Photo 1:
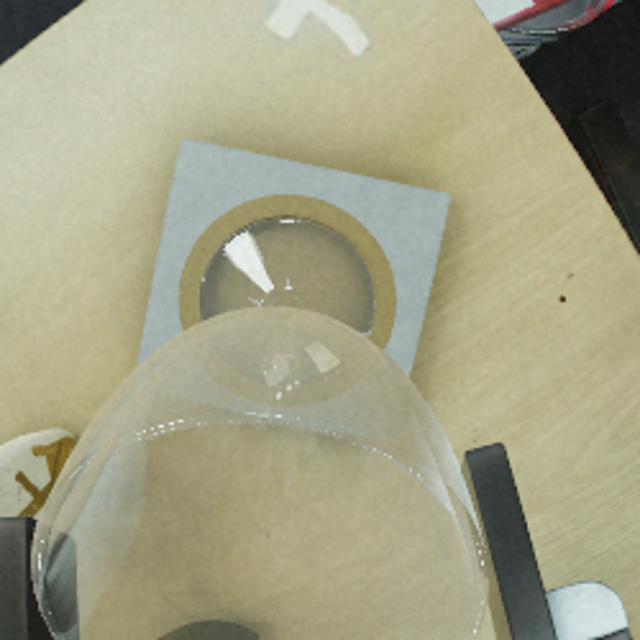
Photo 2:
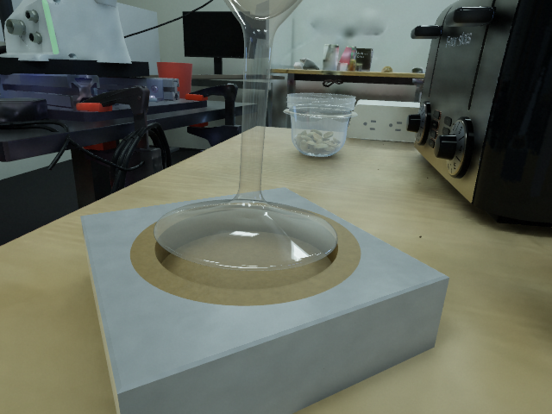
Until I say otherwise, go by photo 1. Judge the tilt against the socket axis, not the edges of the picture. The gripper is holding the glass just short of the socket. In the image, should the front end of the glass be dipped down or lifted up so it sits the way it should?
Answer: down
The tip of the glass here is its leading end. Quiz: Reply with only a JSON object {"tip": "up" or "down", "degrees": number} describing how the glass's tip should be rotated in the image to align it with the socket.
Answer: {"tip": "down", "degrees": 4}
